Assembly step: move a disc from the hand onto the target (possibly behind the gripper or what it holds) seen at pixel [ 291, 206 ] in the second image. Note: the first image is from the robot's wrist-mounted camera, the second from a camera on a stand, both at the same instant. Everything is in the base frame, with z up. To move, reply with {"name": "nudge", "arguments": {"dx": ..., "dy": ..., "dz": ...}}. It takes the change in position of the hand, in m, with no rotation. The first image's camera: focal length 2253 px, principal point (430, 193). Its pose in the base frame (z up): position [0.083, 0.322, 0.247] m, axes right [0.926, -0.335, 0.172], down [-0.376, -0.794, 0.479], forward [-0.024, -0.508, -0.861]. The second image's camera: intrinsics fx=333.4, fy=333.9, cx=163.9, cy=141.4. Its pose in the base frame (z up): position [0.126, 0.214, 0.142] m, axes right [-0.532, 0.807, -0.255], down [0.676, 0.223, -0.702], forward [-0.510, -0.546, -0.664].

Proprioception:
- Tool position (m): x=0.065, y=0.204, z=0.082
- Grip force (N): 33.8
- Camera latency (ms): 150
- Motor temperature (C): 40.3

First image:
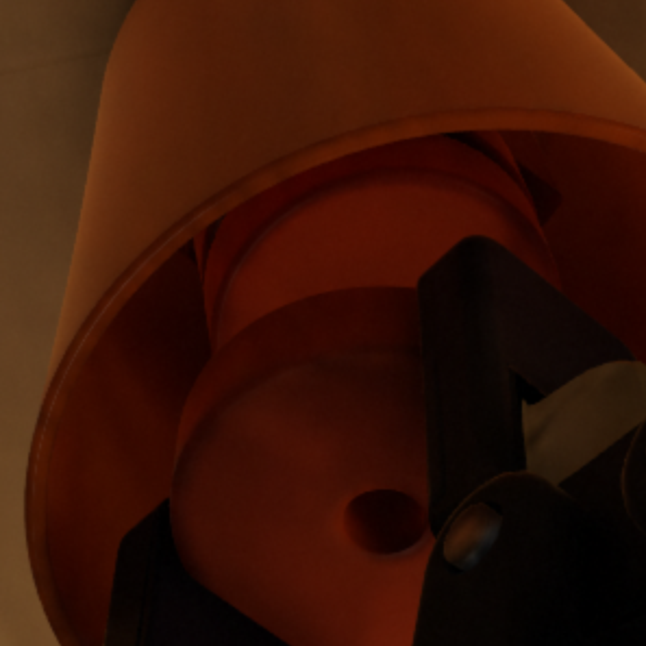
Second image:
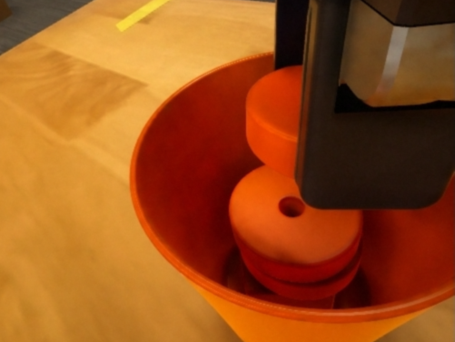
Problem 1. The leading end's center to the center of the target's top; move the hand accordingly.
{"name": "nudge", "arguments": {"dx": 0.003, "dy": -0.008, "dz": -0.030}}
